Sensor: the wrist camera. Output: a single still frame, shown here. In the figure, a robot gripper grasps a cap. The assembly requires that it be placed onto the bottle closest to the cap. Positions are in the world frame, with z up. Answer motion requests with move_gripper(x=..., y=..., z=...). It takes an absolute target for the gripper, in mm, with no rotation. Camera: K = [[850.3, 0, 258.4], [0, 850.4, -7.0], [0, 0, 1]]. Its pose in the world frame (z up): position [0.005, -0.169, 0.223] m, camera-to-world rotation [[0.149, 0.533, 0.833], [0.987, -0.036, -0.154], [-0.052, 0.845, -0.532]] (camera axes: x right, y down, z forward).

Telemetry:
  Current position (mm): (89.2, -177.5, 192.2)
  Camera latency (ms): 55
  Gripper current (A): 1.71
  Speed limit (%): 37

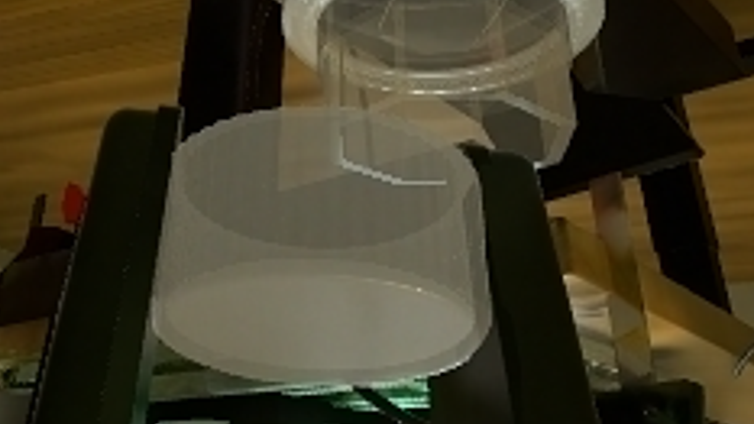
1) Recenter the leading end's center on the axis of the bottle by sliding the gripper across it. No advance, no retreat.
move_gripper(x=89.7, y=-165.6, z=192.2)
